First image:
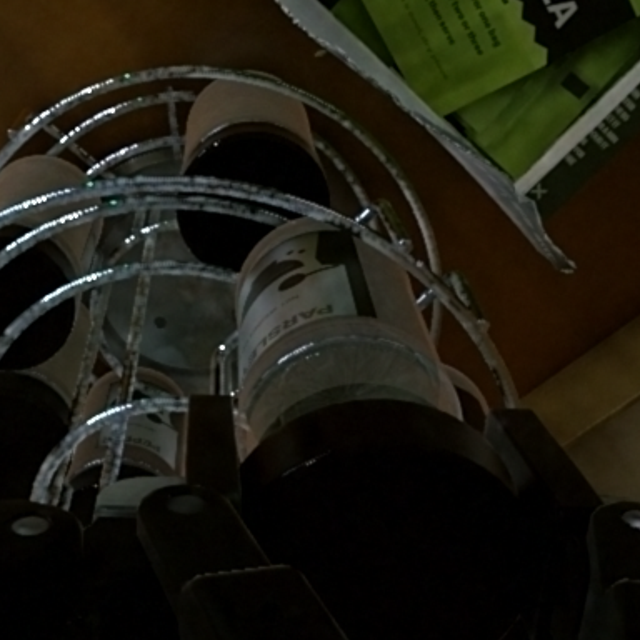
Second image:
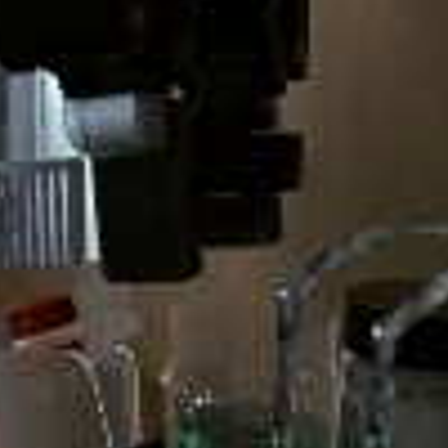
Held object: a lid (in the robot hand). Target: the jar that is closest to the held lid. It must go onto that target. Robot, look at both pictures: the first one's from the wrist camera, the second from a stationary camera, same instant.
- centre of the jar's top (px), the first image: [349, 440]
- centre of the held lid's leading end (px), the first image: [367, 526]
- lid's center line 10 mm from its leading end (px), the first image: [375, 568]
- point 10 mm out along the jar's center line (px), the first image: [355, 467]
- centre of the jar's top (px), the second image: [252, 368]
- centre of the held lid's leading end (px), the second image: [207, 183]
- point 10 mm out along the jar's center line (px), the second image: [253, 329]
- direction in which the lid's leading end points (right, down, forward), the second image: [-0.03, 0.95, 0.30]
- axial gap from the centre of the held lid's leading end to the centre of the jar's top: 44.6 mm
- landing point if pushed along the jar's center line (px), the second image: [206, 366]
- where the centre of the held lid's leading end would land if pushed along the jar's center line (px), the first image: [339, 389]

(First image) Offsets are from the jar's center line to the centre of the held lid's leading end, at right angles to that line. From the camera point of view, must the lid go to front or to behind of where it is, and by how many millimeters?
To behind, 11.4 mm

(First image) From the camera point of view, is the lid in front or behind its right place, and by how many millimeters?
In front, 11.4 mm
